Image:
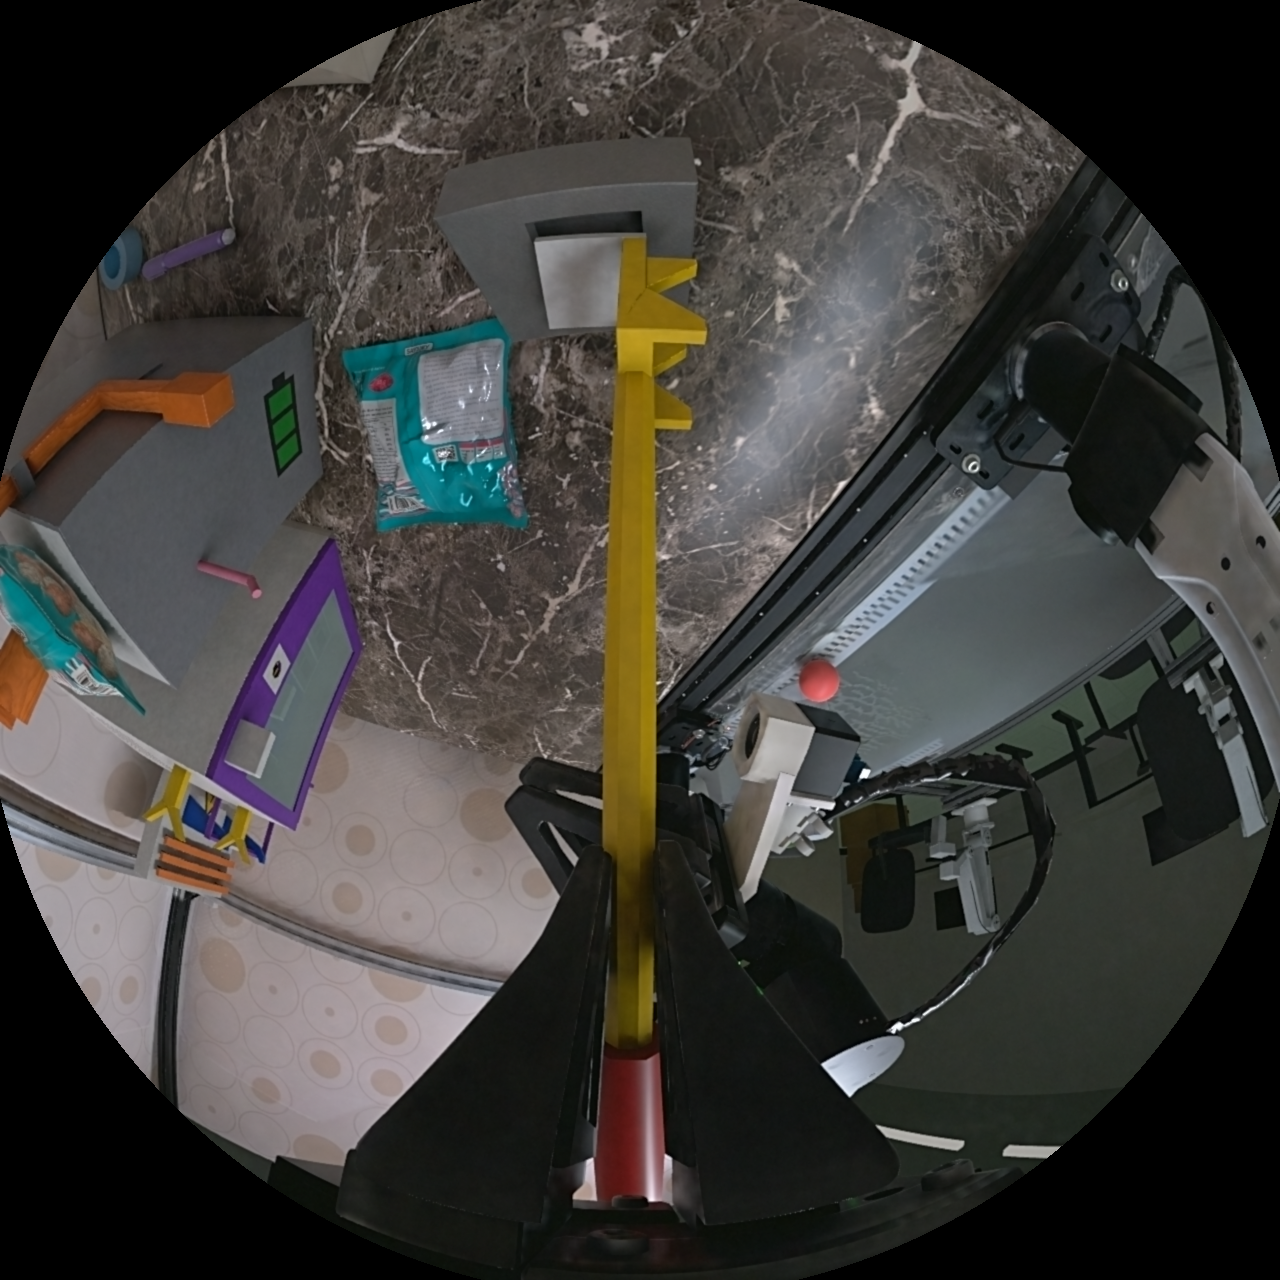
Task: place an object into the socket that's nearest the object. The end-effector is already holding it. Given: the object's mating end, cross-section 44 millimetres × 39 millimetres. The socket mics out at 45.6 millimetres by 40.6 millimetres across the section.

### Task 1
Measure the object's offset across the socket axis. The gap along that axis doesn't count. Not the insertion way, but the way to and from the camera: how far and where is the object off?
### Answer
5.4 mm too far from the camera
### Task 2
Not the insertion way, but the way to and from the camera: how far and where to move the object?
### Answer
5.4 mm closer to the camera
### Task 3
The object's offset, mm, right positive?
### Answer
1.4 mm
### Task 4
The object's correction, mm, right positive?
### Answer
-1.4 mm
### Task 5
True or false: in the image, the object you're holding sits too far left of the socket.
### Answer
False
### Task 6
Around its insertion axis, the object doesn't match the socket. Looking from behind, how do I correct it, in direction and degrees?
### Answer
Counter-clockwise by 3°
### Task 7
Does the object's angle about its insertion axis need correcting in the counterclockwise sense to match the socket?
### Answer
Yes.
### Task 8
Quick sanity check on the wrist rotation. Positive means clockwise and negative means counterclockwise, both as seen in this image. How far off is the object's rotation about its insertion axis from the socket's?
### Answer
3°
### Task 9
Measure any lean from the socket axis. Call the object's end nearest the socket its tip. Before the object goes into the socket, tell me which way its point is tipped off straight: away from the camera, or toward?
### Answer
Away
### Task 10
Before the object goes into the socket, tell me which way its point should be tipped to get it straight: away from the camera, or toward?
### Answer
Toward
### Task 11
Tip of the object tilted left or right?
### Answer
Right
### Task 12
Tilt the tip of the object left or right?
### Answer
Left
